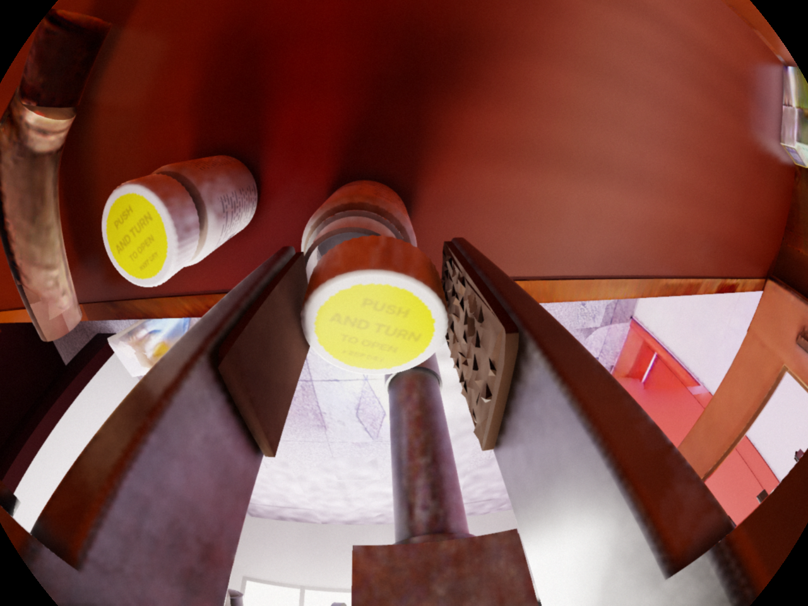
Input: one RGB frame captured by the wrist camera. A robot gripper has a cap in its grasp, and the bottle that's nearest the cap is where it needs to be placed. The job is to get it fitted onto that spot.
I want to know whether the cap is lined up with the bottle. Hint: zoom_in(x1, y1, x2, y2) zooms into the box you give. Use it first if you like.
zoom_in(200, 100, 490, 390)
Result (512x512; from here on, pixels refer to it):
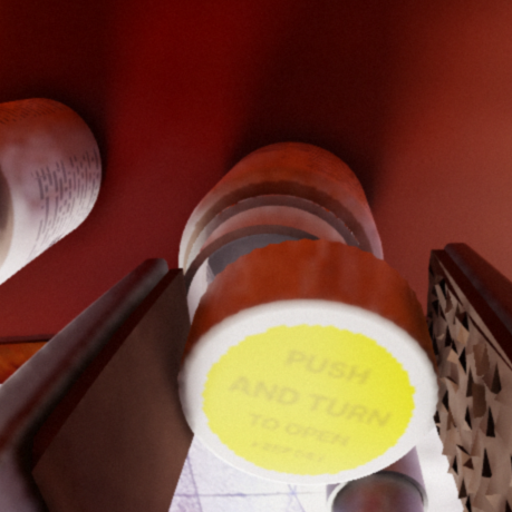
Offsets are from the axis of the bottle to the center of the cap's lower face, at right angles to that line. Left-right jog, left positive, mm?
6.9 mm
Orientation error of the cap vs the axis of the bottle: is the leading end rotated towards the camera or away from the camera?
towards
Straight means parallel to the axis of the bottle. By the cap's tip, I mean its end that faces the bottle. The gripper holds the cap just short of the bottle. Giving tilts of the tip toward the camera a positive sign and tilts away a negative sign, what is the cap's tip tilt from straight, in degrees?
+11°
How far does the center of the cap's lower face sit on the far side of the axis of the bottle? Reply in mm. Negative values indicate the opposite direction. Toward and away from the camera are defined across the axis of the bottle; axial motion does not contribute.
2.1
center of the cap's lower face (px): [309, 342]
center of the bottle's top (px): [269, 316]
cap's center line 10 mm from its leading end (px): [308, 385]
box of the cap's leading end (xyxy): [193, 239, 426, 423]
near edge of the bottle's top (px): [280, 223]
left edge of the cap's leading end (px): [192, 331]
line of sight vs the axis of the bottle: 25°
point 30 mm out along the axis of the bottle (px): [249, 422]
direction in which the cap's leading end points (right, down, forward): [-0.06, -0.64, 0.76]
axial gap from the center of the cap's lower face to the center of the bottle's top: 3.8 mm
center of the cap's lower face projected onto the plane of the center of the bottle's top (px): [309, 332]
